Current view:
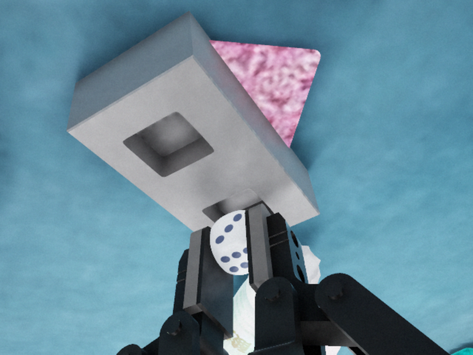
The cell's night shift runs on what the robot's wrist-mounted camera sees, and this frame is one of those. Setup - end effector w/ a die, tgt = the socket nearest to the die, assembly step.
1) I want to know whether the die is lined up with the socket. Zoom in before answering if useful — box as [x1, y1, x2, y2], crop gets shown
[140, 150, 290, 300]
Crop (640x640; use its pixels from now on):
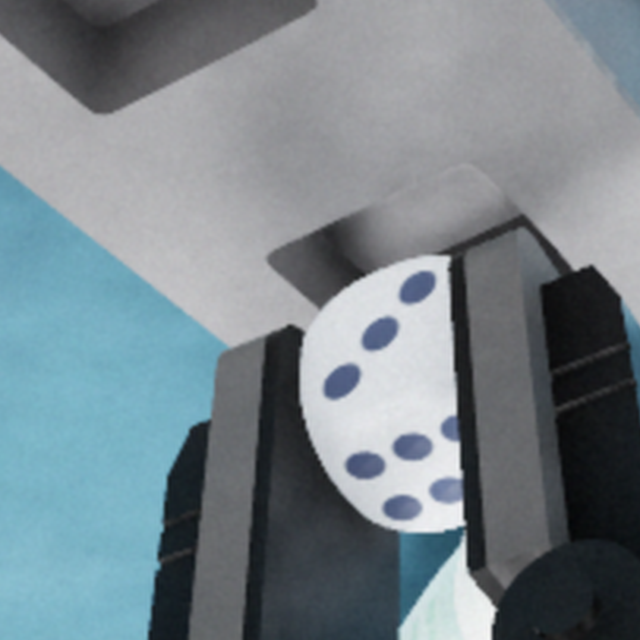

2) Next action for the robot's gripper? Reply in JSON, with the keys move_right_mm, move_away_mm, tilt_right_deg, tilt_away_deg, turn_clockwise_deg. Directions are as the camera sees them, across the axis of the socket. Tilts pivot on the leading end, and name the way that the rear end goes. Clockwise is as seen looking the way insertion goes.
{"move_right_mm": 0.9, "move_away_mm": 2.9, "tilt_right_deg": 3, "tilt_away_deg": 10, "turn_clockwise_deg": -2}

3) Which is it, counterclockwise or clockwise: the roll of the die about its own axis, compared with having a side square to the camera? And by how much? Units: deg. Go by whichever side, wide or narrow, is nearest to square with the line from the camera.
Counterclockwise, 26°

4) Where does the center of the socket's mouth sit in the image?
[424, 267]

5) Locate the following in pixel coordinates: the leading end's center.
[423, 323]

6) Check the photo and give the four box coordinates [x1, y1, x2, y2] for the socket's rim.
[258, 157, 584, 365]

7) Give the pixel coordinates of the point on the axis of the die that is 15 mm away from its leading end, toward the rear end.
[431, 443]

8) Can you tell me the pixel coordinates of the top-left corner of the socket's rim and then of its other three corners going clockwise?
[258, 257], [471, 157], [584, 277], [383, 365]

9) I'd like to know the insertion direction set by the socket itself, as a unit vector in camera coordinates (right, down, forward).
[-0.11, -0.74, 0.66]

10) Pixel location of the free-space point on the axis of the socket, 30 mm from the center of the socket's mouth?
[465, 539]

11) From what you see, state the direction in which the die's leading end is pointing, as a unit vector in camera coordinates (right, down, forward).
[-0.04, -0.62, 0.79]

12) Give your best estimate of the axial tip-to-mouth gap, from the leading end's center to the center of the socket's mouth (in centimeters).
0.9 cm

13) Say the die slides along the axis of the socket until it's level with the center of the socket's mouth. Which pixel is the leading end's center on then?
[413, 251]

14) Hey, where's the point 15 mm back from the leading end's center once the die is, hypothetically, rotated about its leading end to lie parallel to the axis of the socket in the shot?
[443, 461]

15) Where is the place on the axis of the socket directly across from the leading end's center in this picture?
[435, 340]
